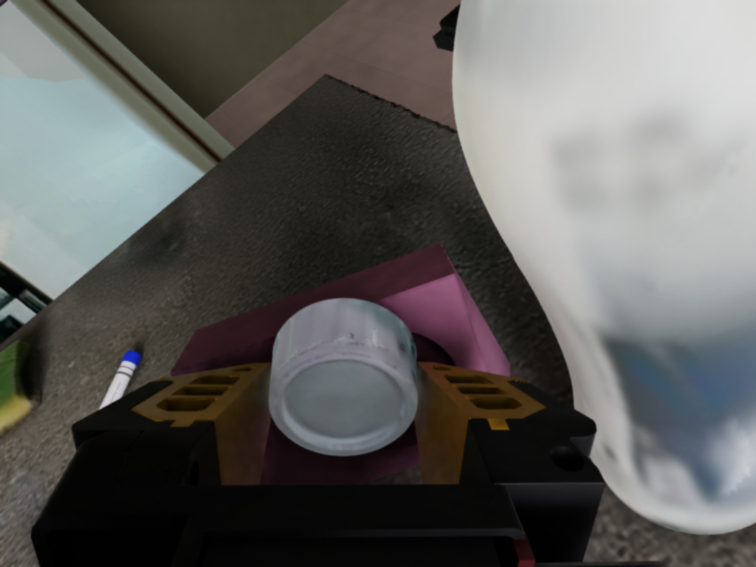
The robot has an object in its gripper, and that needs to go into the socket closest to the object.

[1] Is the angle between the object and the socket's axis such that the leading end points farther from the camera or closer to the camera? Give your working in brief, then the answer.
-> Leading end at (345, 356)
20 mm back along its center line: (343, 401)
If it were straight, that would be at (343, 392)
The difference has a component of 9.1 px farther from the camera
At about 2.9 px/mm, that's 9.1 / 2.9 = 3.1 mm
Its tail end leans asin(3.1 / 20) = 9° that way, so its leading end points closer to the camera
So: closer
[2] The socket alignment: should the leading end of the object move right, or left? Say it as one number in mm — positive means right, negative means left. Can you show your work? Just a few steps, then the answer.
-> Leading end at (345, 356), socket at (389, 392)
Gap along the axis ≈ 6.8 mm
Pushed straight in, it lands at (345, 345)
Its miss has a component of 42.3 px left
Scale that way ≈ 2.92 px/mm
Offset = 42.3 / 2.92 = 14.5 mm
So: 14.5
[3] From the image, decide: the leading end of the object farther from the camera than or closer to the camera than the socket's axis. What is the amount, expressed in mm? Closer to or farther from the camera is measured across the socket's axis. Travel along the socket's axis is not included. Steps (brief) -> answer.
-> Leading end at (345, 356), socket at (389, 392)
Gap along the axis ≈ 6.8 mm
Pushed straight in, it lands at (345, 345)
Its miss has a component of 48.8 px closer to the camera
Scale that way ≈ 2.5 px/mm
Offset = 48.8 / 2.5 = 19.5 mm
So: 19.5 mm closer
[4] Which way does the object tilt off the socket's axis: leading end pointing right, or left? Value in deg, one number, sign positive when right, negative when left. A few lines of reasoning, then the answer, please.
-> Leading end at (345, 356)
20 mm back along its center line: (343, 401)
If it were straight, that would be at (343, 392)
The difference has a component of 0.7 px left
At about 3.47 px/mm, that's 0.7 / 3.47 = 0.2 mm
Its tail end leans asin(0.2 / 20) = 1° that way, so its leading end points right
So: 1
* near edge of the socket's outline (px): (388, 329)
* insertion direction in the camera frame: [-0.04, -0.39, 0.92]
